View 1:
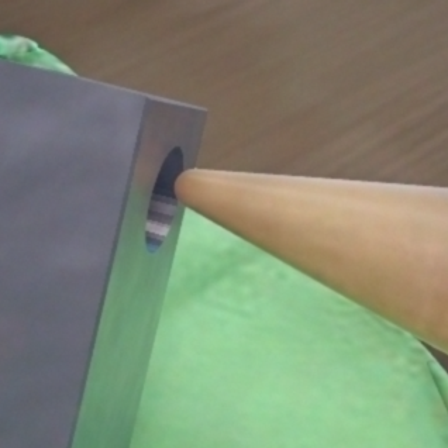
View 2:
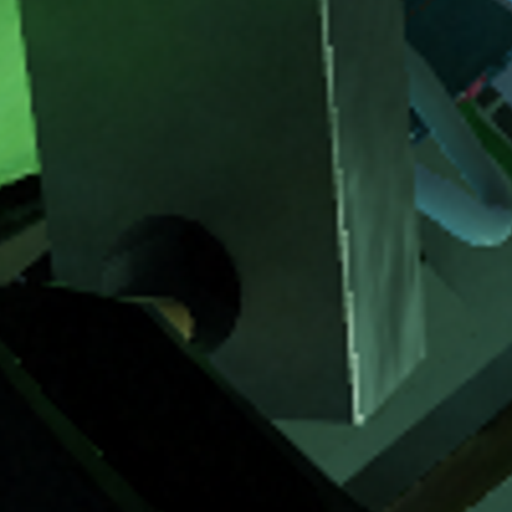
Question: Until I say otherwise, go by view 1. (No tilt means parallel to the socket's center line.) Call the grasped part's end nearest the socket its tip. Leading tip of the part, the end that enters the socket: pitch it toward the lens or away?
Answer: Away
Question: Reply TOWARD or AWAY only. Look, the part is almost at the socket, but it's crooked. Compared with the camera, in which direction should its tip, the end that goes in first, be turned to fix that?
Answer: AWAY
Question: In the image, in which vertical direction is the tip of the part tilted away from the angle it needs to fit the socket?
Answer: Up
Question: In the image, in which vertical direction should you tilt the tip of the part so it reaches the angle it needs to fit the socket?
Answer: Down
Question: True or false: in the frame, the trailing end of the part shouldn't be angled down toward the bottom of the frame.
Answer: True
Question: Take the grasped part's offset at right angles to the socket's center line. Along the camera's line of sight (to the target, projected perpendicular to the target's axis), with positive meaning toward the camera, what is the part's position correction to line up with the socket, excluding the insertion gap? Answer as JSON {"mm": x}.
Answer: {"mm": -1.5}
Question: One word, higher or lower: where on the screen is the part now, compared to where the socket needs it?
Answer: higher
